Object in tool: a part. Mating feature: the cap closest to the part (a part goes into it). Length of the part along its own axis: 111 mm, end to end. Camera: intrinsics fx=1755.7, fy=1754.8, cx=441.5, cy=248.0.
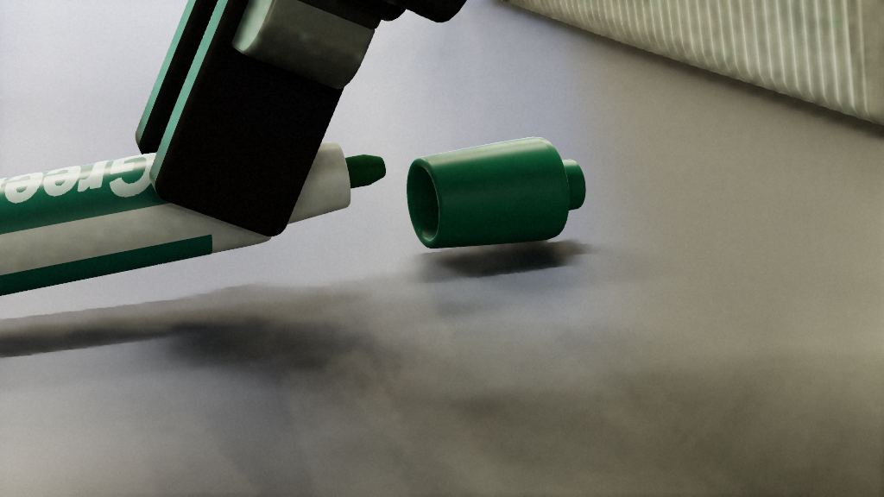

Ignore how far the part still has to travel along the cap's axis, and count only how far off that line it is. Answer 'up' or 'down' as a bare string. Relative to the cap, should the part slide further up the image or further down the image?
down

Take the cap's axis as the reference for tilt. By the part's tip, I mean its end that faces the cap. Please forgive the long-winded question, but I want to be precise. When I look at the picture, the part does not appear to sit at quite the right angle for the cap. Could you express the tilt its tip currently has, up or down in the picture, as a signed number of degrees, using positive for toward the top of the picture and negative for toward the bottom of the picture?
+2°

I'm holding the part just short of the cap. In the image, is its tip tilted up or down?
Up

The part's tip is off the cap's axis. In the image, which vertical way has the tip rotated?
Up

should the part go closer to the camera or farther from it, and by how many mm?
farther from the camera, 6.5 mm

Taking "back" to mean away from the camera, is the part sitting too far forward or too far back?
too far forward

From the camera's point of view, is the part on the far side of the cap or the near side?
The near side

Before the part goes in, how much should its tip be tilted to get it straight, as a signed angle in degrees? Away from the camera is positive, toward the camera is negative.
+7°
